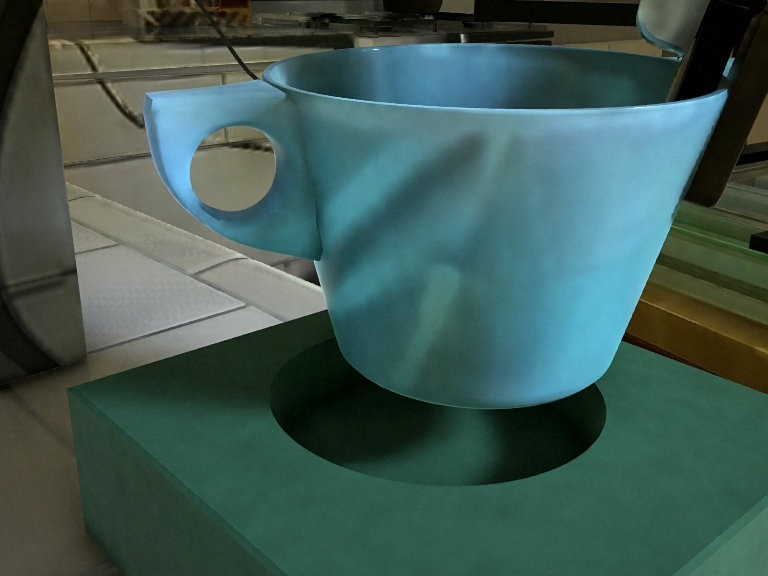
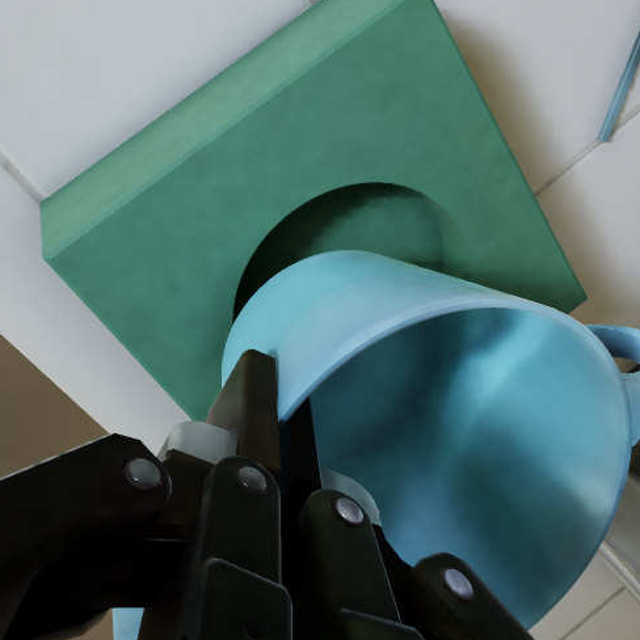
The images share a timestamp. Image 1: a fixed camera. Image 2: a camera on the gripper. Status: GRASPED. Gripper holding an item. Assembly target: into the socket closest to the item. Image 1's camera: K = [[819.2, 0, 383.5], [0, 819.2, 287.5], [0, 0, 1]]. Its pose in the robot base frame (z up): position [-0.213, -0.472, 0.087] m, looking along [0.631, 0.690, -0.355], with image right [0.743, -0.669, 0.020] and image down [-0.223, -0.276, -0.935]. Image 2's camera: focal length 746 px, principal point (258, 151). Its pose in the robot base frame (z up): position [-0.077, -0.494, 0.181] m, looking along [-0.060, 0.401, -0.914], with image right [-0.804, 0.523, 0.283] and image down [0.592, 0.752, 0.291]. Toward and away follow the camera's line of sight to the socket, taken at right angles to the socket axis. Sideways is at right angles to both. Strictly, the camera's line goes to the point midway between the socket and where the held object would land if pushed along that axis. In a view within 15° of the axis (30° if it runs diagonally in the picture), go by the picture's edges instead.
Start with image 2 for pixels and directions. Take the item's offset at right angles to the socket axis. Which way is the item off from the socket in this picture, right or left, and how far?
Left, 16 mm

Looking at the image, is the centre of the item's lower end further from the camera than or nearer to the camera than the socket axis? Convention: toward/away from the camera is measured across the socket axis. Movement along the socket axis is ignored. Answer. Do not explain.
further

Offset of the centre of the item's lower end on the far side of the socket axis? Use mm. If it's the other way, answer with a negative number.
+3

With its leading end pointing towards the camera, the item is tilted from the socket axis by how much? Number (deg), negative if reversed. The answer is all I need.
-1

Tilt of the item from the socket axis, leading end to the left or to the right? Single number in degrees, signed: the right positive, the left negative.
-2

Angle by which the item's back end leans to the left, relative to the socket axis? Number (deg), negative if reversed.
-2
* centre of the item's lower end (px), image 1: (472, 342)
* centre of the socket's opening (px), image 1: (436, 390)
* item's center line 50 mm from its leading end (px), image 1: (483, 141)
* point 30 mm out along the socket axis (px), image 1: (441, 269)
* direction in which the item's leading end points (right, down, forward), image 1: [-0.01, 0.92, 0.39]
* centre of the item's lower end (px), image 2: (329, 353)
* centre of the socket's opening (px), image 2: (357, 303)
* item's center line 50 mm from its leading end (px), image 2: (413, 461)
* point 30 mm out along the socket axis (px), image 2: (403, 357)
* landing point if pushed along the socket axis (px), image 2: (321, 340)
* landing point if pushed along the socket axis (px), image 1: (471, 367)

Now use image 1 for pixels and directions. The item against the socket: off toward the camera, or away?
away
